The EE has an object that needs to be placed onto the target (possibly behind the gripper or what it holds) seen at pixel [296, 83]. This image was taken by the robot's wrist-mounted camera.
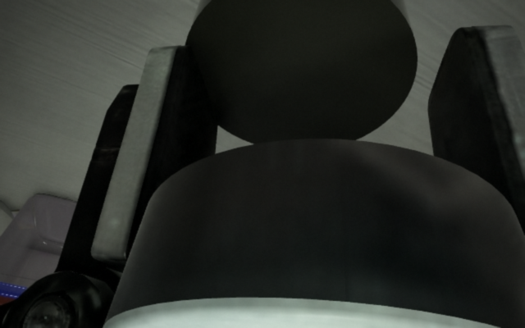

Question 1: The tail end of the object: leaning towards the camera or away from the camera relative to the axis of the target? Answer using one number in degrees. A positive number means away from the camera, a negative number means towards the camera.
-4
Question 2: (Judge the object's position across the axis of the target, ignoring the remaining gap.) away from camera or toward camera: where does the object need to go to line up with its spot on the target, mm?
away from camera, 3.1 mm
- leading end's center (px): (317, 255)
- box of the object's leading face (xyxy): [146, 138, 518, 310]
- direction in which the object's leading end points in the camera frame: [0.10, -0.78, 0.62]
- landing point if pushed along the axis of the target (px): (317, 69)
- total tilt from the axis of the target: 4°
